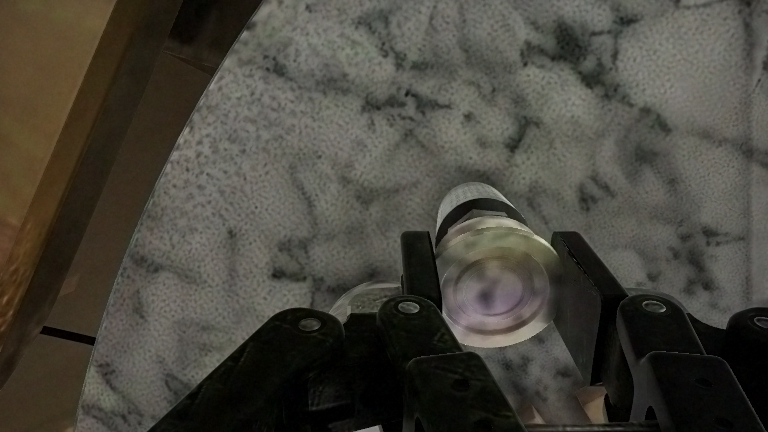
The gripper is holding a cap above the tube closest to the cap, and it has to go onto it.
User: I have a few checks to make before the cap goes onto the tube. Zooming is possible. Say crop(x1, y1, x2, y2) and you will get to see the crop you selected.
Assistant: crop(420, 180, 590, 350)
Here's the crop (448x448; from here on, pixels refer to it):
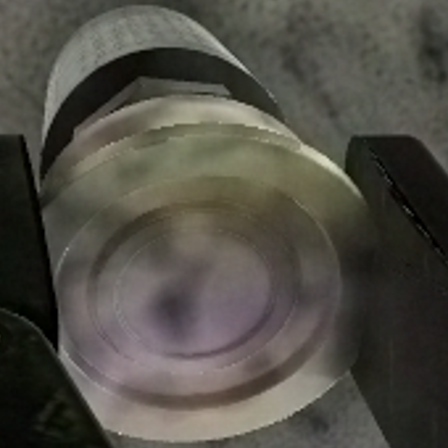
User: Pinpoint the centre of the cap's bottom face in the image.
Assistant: (177, 218)
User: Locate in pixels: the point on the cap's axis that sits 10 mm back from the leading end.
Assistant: (191, 279)
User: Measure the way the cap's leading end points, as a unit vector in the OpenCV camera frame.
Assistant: [0.01, -0.51, 0.86]
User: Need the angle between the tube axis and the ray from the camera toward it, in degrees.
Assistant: 10 degrees
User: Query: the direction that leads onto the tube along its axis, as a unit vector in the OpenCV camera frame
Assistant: [0.09, -0.11, 0.99]
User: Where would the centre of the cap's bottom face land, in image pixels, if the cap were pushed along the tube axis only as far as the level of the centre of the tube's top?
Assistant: (171, 198)
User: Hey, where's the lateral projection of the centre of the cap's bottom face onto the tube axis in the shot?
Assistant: (182, 214)
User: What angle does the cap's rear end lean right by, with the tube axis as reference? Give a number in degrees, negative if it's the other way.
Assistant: 4
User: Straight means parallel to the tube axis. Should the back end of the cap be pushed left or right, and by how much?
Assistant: Left, 4°
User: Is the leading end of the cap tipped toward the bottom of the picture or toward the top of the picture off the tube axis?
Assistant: up
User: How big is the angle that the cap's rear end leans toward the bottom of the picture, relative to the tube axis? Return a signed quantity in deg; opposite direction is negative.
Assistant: 24
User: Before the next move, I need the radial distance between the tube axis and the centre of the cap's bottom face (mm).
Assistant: 0.6 mm
